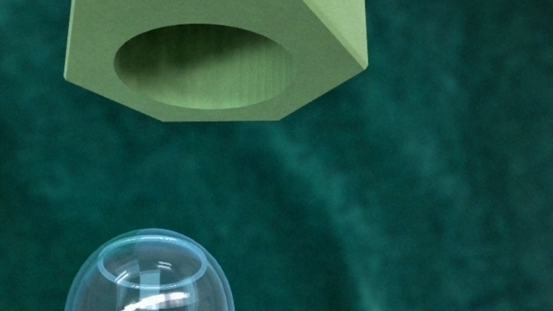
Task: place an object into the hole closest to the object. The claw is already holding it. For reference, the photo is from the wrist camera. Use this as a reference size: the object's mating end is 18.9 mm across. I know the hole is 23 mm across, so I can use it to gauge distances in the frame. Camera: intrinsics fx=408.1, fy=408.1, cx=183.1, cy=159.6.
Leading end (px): [153, 239]
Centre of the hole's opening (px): [203, 75]
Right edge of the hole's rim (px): [292, 81]
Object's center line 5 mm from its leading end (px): [152, 276]
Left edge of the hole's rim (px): [114, 68]
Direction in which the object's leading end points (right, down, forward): [-0.01, -0.75, 0.66]
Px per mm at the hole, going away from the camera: 3.6

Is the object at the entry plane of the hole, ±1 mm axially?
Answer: No
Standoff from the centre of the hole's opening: 20.9 mm
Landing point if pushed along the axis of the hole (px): [165, 90]
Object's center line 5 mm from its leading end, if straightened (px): [150, 280]

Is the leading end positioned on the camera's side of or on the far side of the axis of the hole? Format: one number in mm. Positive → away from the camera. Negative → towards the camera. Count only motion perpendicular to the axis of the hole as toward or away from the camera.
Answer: 5.5

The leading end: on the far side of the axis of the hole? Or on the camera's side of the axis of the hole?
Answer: Far side

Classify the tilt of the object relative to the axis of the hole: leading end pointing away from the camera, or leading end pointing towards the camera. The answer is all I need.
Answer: Away

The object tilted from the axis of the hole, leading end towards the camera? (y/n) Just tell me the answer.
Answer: No

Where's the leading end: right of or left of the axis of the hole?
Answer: Left

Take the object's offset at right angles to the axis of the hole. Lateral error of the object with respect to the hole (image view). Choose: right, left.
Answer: Left

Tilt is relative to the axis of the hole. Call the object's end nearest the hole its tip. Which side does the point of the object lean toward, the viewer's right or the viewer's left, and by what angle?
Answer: The viewer's left, 3.3°

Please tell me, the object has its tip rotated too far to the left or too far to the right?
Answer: Too far to the left.
